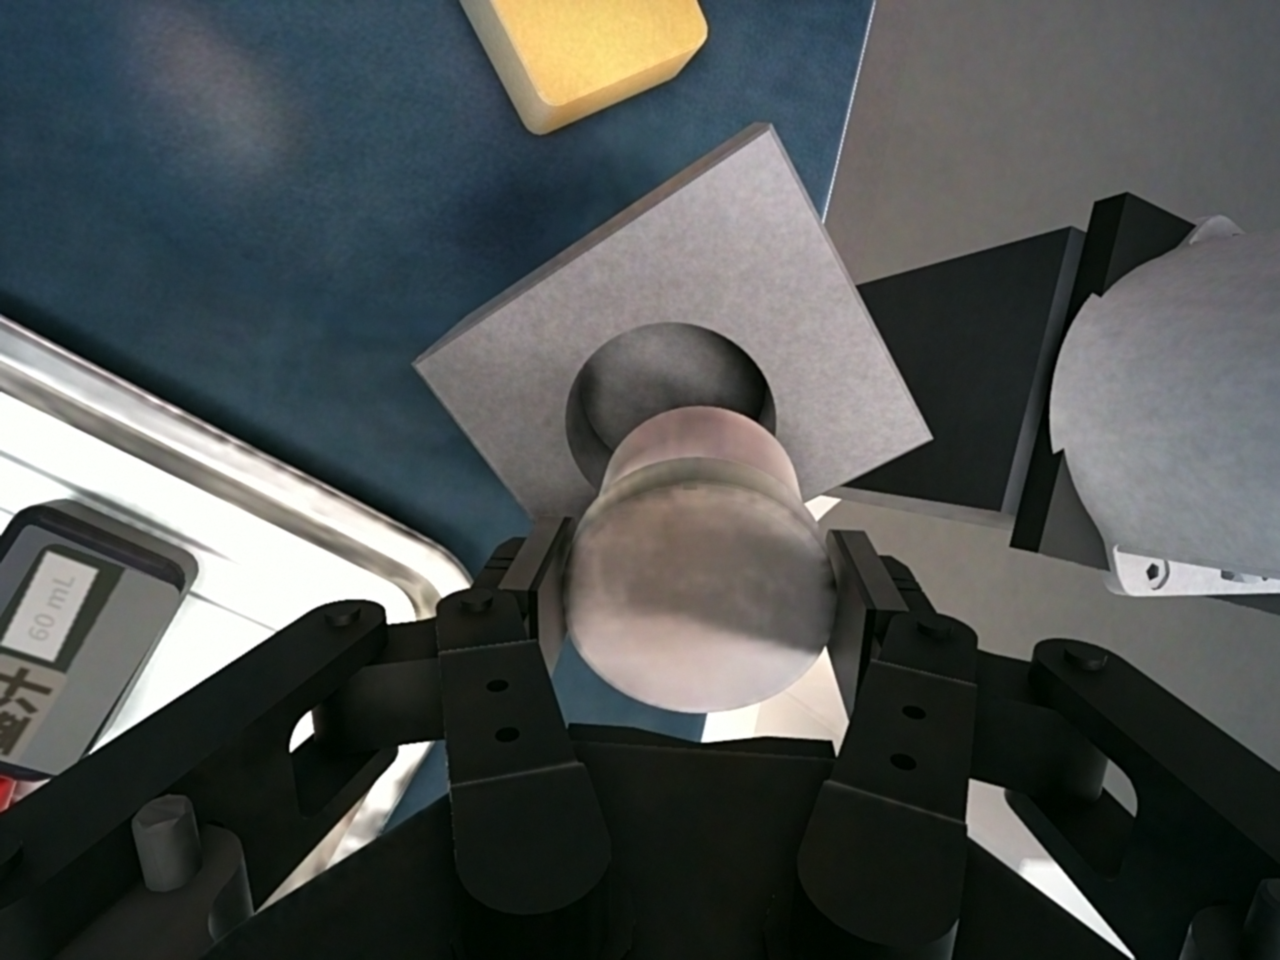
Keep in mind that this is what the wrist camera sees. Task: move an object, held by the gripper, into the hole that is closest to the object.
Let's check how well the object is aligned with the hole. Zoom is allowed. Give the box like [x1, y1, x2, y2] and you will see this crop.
[420, 160, 950, 690]
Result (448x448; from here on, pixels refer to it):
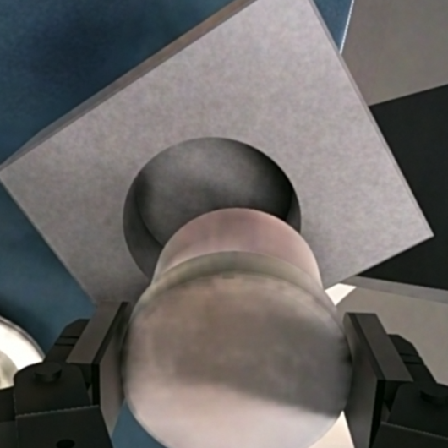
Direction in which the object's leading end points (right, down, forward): [0.08, -0.43, 0.90]

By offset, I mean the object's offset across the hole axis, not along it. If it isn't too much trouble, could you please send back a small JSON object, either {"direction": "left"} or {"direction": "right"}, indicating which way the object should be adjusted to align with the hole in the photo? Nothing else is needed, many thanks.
{"direction": "left"}

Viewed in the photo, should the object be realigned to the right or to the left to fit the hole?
Left

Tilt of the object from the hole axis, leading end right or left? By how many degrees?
Right, 1°

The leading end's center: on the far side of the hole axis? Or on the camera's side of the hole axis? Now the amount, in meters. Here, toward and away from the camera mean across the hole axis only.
Far side, 0.0139 m
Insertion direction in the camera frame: [0.07, -0.43, 0.90]
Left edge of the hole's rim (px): (122, 223)
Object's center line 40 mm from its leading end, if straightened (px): (237, 357)
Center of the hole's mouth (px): (211, 225)
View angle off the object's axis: 26°
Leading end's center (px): (236, 281)
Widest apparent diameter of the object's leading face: 159 px
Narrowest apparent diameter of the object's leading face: 142 px
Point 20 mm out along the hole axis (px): (208, 252)
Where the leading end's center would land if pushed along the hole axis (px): (236, 268)
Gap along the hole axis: 0.0091 m
